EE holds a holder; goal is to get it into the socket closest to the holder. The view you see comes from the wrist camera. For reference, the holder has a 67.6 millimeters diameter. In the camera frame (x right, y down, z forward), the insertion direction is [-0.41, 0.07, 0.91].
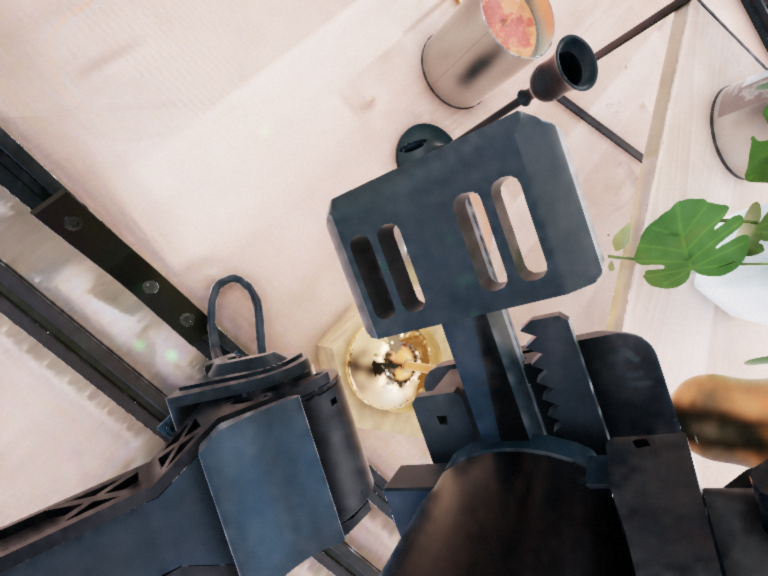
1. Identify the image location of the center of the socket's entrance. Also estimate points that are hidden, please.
(403, 365)
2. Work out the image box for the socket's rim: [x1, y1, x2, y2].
[361, 319, 442, 412]
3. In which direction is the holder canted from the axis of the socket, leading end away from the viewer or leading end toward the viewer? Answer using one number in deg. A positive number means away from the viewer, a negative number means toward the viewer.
0
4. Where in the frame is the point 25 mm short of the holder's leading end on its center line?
(404, 364)
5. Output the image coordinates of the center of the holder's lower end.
(388, 362)
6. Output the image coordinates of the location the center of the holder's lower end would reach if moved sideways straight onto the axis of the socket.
(404, 365)
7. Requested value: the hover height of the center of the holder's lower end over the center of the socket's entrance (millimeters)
0.8
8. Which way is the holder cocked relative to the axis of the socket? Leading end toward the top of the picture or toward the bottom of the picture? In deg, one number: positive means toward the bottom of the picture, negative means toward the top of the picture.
1
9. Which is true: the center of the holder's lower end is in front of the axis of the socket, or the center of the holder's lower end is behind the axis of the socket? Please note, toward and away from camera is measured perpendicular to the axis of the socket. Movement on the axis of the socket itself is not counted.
In front
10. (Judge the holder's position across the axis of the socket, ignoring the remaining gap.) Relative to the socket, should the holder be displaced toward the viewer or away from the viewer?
Away from the viewer
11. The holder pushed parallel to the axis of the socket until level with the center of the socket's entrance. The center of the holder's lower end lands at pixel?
(388, 362)
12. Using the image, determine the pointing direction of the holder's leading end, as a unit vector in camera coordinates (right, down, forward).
[-0.41, 0.08, 0.91]
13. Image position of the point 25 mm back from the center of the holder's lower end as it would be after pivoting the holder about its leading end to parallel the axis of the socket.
(404, 365)
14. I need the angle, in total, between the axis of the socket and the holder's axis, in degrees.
1
